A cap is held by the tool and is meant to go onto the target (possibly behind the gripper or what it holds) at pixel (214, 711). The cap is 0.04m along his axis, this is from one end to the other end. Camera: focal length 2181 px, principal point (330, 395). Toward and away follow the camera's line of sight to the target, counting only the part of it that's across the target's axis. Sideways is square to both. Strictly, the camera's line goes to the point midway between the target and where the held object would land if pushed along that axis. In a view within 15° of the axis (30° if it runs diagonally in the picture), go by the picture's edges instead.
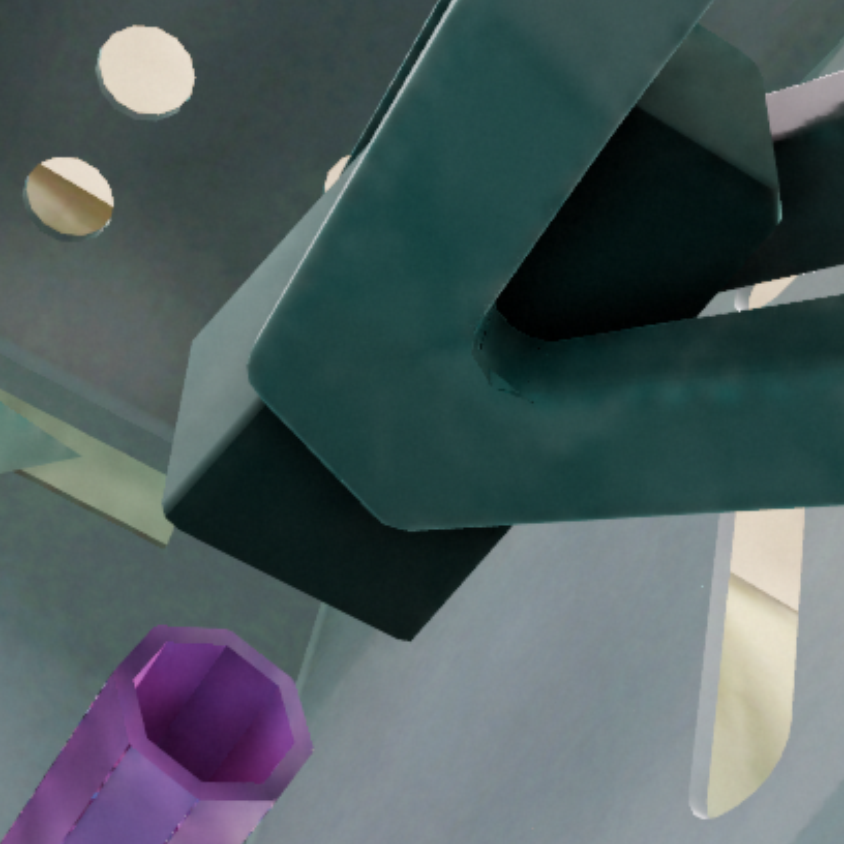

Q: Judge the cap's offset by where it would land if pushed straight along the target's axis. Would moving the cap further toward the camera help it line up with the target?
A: Yes
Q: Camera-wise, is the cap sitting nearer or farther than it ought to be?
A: farther
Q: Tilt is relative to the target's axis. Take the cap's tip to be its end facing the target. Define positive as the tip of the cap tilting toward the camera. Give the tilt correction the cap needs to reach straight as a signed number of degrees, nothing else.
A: -4
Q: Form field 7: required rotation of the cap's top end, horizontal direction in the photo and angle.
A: Left, 6°
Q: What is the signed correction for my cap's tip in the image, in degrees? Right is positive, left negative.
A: 6°
